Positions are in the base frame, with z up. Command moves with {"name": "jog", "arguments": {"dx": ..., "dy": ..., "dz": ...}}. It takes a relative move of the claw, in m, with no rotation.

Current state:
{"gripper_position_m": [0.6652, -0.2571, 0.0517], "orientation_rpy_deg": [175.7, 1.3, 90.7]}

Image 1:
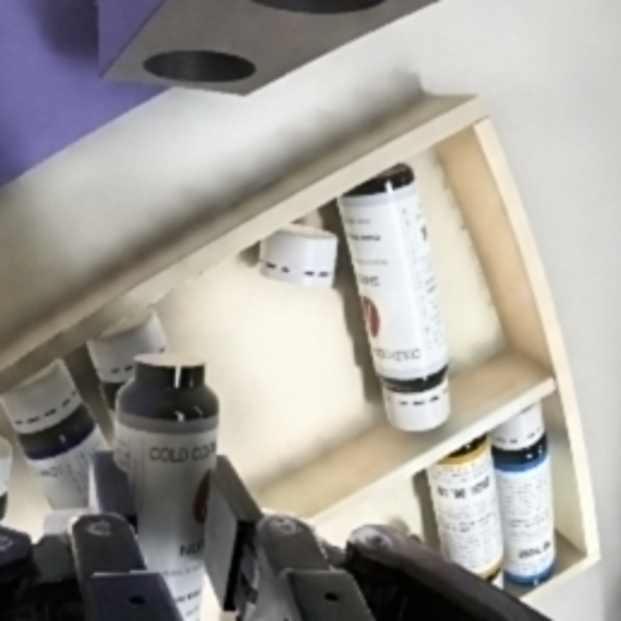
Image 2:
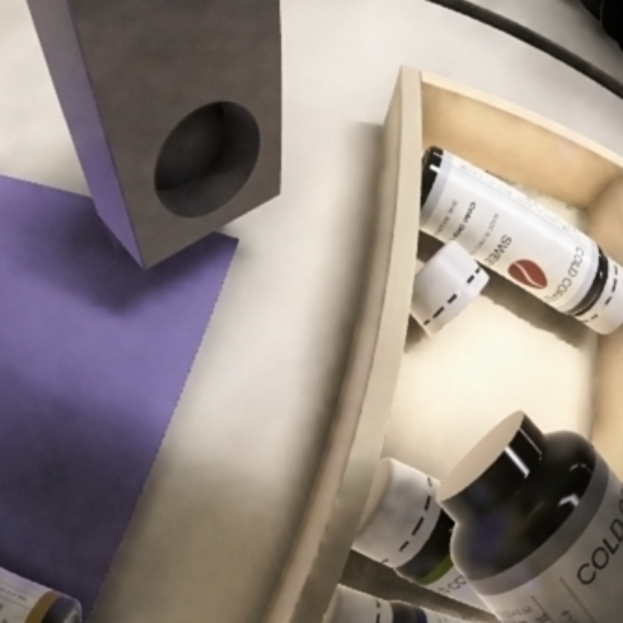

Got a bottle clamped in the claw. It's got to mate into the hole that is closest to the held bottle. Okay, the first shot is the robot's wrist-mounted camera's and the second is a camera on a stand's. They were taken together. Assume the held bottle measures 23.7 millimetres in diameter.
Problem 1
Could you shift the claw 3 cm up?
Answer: {"name": "jog", "arguments": {"dx": 0.0000, "dy": 0.0000, "dz": 0.0300}}
